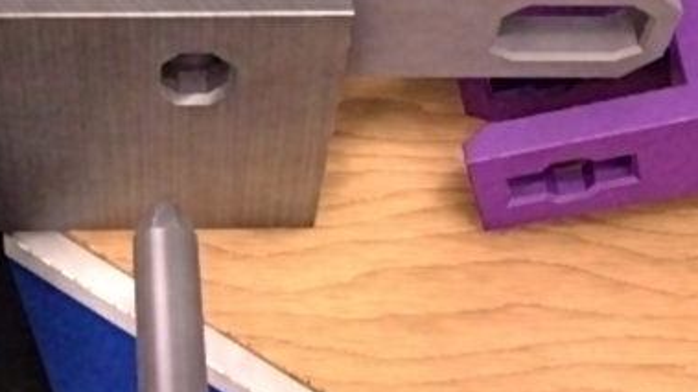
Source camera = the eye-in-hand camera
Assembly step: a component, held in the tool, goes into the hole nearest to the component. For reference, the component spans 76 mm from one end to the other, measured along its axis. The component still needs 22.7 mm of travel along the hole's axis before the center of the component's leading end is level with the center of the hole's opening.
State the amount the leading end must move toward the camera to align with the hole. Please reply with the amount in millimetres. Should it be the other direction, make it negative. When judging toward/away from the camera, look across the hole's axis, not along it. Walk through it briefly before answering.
Leading end at [162, 208], hole at [195, 78]
Gap along the axis ≈ 22.7 mm
Pushed straight in, it lands at [158, 65]
Its miss has a component of 14.4 px toward the camera
Scale that way ≈ 4.64 px/mm
Offset = 14.4 / 4.64 = 3.1 mm
=> -3.1
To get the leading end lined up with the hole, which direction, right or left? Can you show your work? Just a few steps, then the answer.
Leading end at [162, 208], hole at [195, 78]
Gap along the axis ≈ 22.7 mm
Pushed straight in, it lands at [158, 65]
Its miss has a component of 36.3 px left
Scale that way ≈ 7.5 px/mm
Offset = 36.3 / 7.5 = 4.8 mm
=> Right
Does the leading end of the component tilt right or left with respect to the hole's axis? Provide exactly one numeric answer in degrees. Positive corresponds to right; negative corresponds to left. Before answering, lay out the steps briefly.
Leading end at [162, 208]
20 mm back along its center line: [171, 353]
If it were straight, that would be at [166, 350]
The difference has a component of 4.1 px right
At about 8.45 px/mm, that's 4.1 / 8.45 = 0.5 mm
Its back end leans asin(0.5 / 20) = 1° that way, so its leading end points left
=> -1
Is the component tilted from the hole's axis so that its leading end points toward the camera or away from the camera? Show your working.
Leading end at [162, 208]
20 mm back along its center line: [171, 353]
If it were straight, that would be at [166, 350]
The difference has a component of 3.2 px away from the camera
At about 3.98 px/mm, that's 3.2 / 3.98 = 0.8 mm
Its back end leans asin(0.8 / 20) = 2° that way, so its leading end points toward the camera
=> Toward
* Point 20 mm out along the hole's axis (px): [201, 203]
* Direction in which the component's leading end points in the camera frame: [-0.05, -0.86, 0.51]
